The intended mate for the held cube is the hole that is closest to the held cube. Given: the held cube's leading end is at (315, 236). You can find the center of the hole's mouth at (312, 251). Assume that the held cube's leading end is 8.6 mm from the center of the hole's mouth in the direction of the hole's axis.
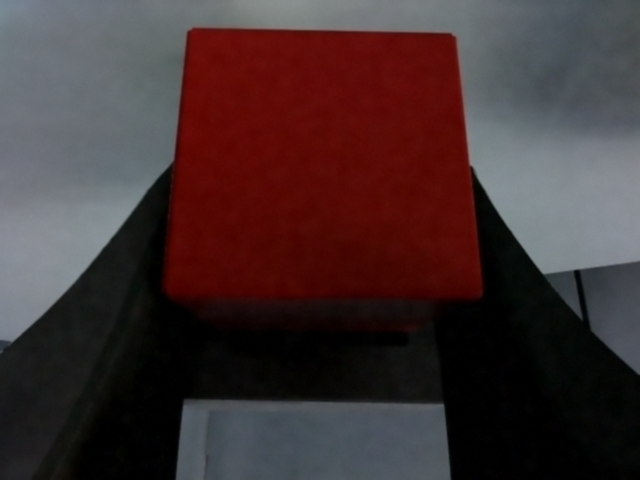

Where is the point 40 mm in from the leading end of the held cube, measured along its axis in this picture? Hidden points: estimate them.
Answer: (320, 171)

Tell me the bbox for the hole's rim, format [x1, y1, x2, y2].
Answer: [211, 167, 408, 346]

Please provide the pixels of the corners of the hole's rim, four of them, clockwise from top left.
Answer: (228, 167), (399, 174), (408, 346), (211, 341)

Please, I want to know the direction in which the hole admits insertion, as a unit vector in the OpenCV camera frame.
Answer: [-0.04, 0.38, 0.92]

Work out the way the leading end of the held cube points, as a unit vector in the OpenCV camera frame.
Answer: [-0.03, 0.30, 0.95]

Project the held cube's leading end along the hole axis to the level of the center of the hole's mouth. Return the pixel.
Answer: (314, 248)

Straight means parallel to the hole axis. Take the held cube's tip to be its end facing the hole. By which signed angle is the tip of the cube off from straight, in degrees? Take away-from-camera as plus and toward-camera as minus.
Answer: +5°

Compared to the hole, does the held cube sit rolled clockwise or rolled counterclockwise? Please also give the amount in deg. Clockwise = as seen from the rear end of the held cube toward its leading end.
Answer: counterclockwise, 1 degree

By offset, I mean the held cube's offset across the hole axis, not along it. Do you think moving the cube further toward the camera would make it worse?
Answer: No

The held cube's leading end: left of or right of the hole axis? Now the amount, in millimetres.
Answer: right, 1 mm

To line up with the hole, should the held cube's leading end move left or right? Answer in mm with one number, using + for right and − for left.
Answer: -1
